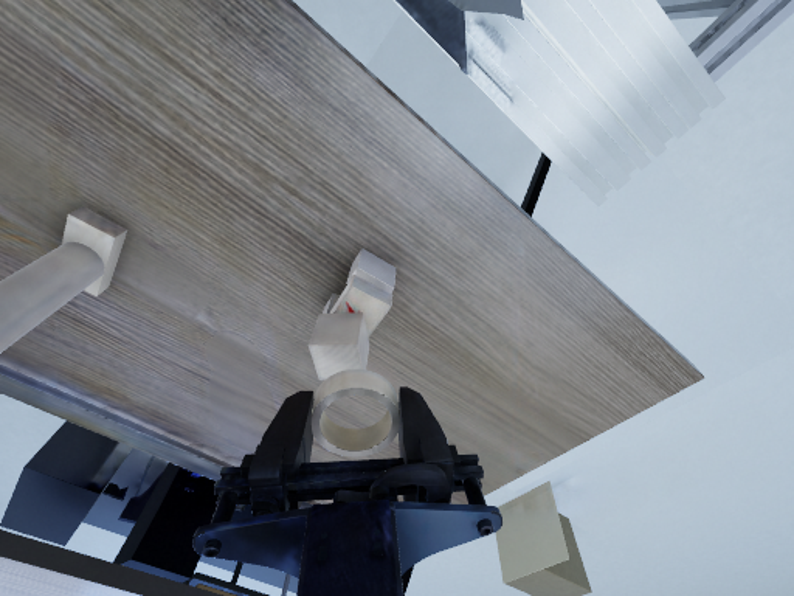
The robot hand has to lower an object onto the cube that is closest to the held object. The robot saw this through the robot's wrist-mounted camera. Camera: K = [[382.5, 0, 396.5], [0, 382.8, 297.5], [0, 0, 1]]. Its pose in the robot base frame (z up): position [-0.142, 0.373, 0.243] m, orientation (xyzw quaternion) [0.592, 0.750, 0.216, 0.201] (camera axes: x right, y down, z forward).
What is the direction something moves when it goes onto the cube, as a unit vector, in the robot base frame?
[0.00, 0.00, -1.00]
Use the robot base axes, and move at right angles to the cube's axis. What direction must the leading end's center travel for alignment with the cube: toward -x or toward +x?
+x
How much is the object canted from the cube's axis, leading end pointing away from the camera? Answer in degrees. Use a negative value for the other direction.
12.4
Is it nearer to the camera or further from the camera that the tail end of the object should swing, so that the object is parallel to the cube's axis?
Further
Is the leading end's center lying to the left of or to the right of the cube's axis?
Right
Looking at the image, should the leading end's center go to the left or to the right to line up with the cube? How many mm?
14.6 mm left
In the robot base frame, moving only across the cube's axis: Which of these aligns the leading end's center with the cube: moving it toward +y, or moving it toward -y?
-y
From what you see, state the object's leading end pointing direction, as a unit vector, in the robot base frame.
[0.21, -0.09, -0.97]
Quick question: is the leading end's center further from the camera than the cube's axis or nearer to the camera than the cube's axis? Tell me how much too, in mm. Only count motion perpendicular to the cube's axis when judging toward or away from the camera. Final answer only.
12.7 mm nearer
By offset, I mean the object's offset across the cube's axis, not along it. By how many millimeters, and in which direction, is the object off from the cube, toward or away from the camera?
12.7 mm toward the camera
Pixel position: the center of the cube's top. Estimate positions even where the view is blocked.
x=337, y=363
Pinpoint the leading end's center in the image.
x=356, y=403
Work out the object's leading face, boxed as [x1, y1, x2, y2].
[313, 368, 397, 435]
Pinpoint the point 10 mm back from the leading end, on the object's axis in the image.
x=356, y=416
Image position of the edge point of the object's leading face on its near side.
x=363, y=368
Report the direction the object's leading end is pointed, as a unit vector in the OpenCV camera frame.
[-0.09, -0.39, 0.91]
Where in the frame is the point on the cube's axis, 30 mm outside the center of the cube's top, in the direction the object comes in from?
x=327, y=402
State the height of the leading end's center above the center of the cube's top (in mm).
37.6
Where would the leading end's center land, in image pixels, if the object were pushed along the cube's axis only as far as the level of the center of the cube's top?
x=364, y=352
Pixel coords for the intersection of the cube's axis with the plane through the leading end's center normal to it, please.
x=324, y=414
